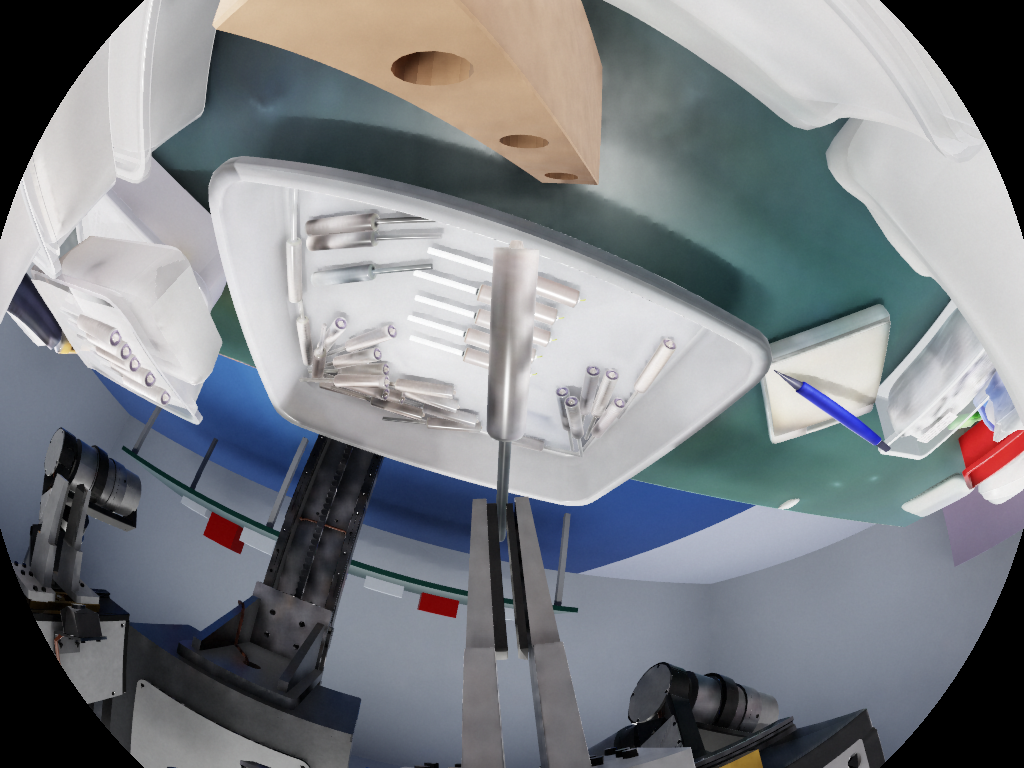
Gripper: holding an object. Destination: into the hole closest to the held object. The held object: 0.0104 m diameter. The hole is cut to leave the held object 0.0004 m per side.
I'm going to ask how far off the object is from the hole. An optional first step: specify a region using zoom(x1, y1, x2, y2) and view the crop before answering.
zoom(440, 90, 760, 410)
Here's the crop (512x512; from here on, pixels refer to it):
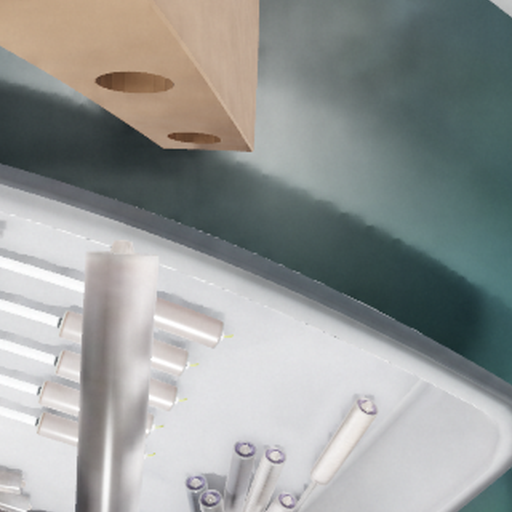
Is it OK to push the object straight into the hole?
Yes. It's lined up and straight, so guide it straight in.
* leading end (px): (122,239)
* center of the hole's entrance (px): (134,83)
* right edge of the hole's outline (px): (174,85)
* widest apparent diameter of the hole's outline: 79 px
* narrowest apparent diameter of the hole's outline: 21 px
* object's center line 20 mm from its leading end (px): (115,374)
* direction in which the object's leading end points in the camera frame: [0.06, -0.93, -0.37]
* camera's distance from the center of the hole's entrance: 8.9 cm
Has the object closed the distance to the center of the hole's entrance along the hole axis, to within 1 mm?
no
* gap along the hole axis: 23.7 mm
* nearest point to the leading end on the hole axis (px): (125,240)
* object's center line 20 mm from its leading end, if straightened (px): (115,375)
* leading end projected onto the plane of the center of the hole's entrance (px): (131,82)
